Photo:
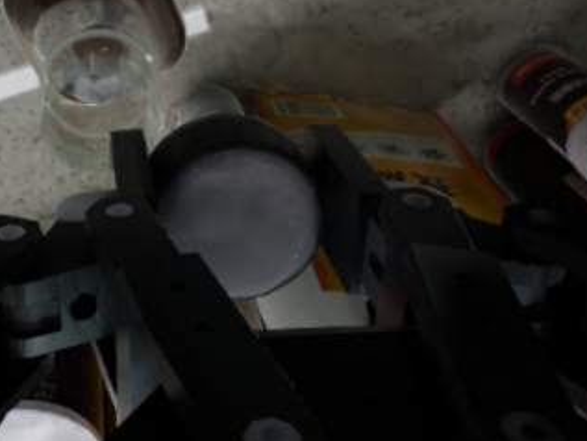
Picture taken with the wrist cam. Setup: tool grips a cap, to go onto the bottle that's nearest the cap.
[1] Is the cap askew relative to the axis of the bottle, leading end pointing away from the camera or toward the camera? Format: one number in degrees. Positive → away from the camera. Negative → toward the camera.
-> +5.8
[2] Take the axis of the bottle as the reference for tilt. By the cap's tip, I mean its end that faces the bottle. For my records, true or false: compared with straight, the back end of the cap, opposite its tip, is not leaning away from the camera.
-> True
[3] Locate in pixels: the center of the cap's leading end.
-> x=222, y=191
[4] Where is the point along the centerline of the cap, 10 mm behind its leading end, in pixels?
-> x=230, y=211
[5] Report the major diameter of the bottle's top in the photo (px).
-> 119
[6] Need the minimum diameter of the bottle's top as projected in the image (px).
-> 105
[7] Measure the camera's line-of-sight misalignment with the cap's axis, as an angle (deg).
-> 27.8
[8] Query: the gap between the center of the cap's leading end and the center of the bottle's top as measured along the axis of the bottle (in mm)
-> 43.0
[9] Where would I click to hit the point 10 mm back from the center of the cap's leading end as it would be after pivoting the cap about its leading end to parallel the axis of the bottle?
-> x=230, y=215
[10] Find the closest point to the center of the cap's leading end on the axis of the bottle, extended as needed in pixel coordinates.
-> x=102, y=206
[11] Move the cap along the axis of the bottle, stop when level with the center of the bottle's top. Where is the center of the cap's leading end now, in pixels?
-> x=197, y=112
